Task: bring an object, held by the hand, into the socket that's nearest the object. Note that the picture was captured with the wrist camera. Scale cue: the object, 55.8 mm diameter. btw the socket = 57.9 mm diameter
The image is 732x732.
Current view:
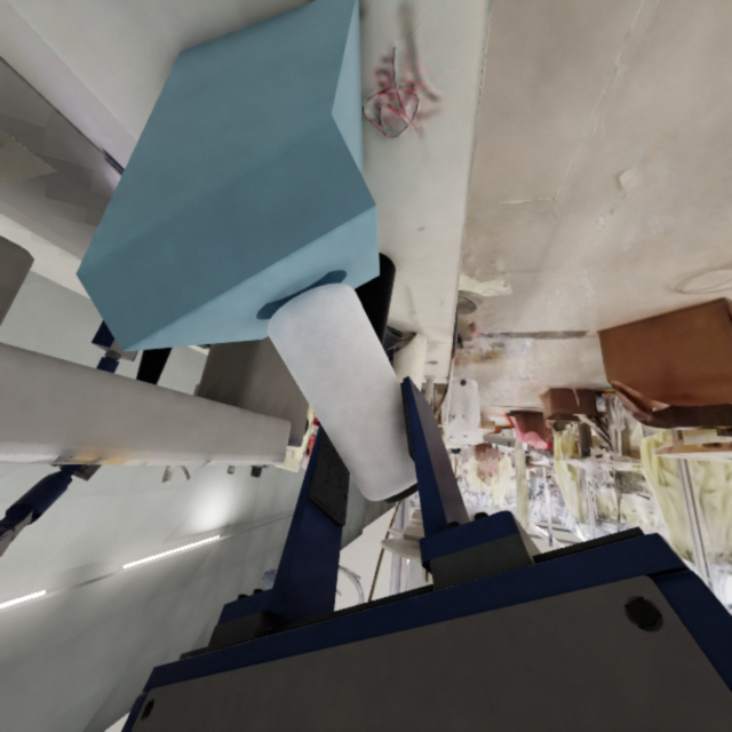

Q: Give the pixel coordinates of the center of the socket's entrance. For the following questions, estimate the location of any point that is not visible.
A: [303, 296]

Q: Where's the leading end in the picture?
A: [310, 309]

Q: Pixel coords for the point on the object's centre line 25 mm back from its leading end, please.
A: [329, 345]

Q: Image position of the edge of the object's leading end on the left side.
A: [269, 330]

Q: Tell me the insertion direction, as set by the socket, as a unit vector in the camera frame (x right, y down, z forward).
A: [-0.46, -0.88, -0.09]

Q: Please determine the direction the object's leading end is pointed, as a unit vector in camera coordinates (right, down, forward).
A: [-0.48, -0.87, 0.13]

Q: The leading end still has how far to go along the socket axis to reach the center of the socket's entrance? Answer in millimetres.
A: 8.4 mm

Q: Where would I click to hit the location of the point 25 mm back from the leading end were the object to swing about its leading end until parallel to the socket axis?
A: [330, 347]

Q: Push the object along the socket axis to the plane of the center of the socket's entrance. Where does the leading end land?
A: [303, 296]

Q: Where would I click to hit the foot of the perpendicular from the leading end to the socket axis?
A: [309, 309]

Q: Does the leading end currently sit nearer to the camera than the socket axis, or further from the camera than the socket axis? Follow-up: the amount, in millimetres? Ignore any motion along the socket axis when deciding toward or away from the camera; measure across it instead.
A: Hard to tell from this view: probably between 7.0 mm nearer and 6.0 mm further. I'd look again from closer, or from another side.

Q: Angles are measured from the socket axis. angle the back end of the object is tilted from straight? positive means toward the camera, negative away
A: +13°

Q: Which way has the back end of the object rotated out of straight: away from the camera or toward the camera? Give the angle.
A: Toward the camera, 13°
